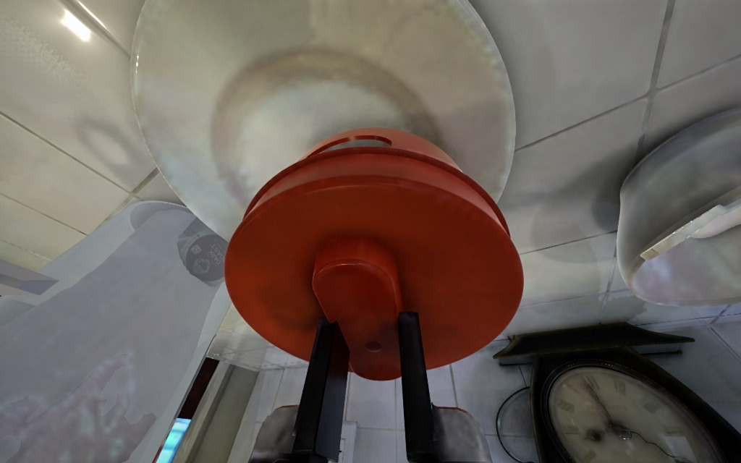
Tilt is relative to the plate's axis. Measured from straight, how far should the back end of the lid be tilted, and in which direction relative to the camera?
11°, away from the camera
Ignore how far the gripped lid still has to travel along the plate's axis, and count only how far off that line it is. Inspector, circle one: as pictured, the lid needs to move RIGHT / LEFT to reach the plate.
Left
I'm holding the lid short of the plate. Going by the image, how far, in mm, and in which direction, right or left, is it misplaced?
31.5 mm, right
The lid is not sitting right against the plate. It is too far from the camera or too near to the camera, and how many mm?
Too far from the camera, by 8.8 mm.
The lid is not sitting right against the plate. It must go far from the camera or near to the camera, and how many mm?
Near to the camera, by 8.8 mm.
